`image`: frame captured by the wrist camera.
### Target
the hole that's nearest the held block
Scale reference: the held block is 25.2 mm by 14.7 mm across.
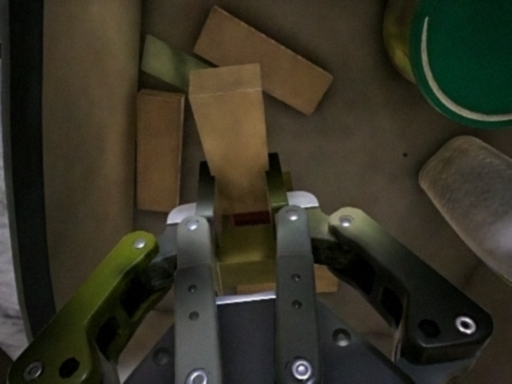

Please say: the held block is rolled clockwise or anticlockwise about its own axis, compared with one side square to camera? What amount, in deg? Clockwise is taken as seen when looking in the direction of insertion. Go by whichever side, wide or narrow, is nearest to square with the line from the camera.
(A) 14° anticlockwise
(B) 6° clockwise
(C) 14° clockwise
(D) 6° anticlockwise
B
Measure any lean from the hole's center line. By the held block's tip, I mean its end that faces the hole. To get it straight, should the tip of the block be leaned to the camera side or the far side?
Lean it 7° to the far side.
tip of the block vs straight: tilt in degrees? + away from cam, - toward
-7°
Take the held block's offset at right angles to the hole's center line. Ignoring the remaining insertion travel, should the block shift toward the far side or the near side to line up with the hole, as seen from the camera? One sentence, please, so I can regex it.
It should shift toward the near side.
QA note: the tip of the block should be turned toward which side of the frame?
Left
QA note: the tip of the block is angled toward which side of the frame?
Right
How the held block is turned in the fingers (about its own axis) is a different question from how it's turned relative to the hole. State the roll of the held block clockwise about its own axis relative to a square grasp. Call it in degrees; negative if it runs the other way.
1
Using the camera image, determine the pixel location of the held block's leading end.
(246, 200)
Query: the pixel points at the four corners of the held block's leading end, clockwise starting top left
(222, 191), (270, 186), (272, 210), (222, 215)
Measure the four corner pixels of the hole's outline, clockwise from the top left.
(229, 199), (279, 195), (282, 222), (230, 226)
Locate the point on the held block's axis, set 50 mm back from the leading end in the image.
(234, 130)
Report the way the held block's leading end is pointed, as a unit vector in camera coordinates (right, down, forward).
[0.08, 0.58, 0.81]
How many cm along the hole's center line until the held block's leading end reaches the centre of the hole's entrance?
0.2 cm
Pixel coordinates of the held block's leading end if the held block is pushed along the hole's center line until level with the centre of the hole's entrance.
(247, 202)
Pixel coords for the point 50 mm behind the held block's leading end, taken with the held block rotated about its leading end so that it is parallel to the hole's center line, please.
(239, 142)
